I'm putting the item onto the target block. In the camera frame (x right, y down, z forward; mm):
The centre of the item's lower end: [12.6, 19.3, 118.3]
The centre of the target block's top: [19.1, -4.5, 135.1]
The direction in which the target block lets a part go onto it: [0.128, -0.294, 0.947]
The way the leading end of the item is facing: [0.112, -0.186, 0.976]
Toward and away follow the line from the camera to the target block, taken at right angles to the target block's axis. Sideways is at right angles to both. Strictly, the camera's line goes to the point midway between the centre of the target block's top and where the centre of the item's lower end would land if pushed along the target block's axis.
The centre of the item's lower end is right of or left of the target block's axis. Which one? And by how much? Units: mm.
3.6 mm left
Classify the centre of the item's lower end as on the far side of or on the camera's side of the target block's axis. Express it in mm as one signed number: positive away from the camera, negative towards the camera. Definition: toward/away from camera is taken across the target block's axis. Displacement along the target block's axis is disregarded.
17.7
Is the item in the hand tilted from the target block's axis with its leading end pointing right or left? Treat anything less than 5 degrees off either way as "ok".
ok
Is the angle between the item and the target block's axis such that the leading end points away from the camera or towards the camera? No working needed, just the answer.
Away
